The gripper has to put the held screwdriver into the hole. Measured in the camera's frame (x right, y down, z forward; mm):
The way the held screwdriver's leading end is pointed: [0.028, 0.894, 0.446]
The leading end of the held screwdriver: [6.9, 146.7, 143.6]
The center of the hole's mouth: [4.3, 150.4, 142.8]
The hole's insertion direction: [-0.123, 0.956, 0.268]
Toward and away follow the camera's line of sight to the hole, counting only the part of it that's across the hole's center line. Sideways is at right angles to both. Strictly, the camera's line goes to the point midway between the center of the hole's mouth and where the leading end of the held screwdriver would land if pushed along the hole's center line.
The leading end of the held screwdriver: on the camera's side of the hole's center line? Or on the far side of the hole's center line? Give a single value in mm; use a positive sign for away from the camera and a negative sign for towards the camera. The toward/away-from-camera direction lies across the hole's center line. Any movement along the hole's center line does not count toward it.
+2.4
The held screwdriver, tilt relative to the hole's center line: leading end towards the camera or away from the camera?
away
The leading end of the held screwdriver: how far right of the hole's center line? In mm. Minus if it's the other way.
+1.5
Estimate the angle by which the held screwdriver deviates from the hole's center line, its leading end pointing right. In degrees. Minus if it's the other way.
+5
